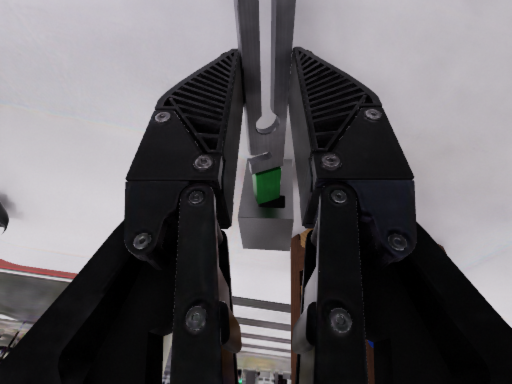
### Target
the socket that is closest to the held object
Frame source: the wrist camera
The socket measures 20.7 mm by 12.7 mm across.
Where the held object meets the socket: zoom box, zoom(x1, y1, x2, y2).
zoom(220, 120, 320, 220)
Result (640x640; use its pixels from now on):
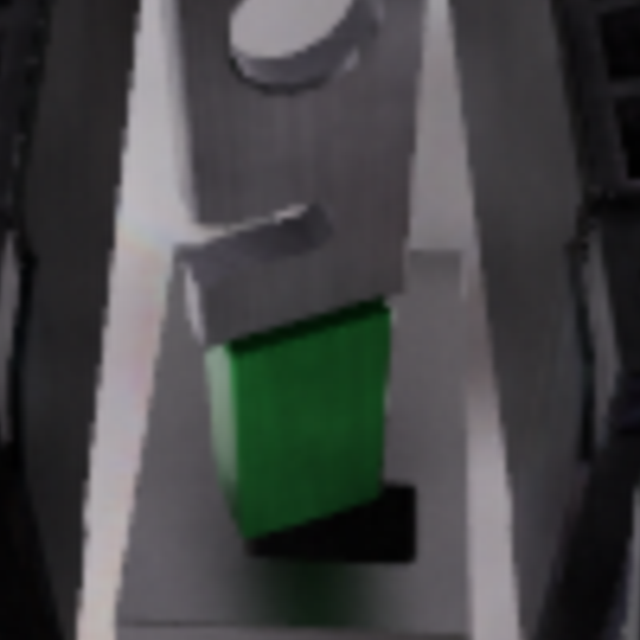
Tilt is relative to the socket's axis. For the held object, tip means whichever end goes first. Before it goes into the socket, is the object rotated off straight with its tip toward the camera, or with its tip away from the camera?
It's rotated with its tip away from the camera.
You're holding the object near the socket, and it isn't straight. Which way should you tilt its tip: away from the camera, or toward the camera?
toward
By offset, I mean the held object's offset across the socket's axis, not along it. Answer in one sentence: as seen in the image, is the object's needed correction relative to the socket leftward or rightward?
Its needed correction is rightward.
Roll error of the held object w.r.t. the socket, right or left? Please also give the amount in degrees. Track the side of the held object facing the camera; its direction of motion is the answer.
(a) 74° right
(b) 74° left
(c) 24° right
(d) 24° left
c
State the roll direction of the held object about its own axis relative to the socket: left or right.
right
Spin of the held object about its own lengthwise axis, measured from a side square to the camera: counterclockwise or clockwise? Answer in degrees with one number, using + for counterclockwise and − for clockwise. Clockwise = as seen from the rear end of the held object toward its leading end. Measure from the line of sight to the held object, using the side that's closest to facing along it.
20
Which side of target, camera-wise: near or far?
Far.
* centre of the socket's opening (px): [332, 520]
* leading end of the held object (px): [298, 489]
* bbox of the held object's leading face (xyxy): [215, 437, 383, 544]
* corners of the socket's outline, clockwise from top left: [251, 477], [418, 483], [417, 565], [243, 558]
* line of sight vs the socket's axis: 39°
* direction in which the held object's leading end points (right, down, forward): [0.04, 0.57, 0.82]
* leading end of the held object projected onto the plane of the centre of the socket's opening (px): [299, 510]
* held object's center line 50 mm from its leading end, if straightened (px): [293, 156]
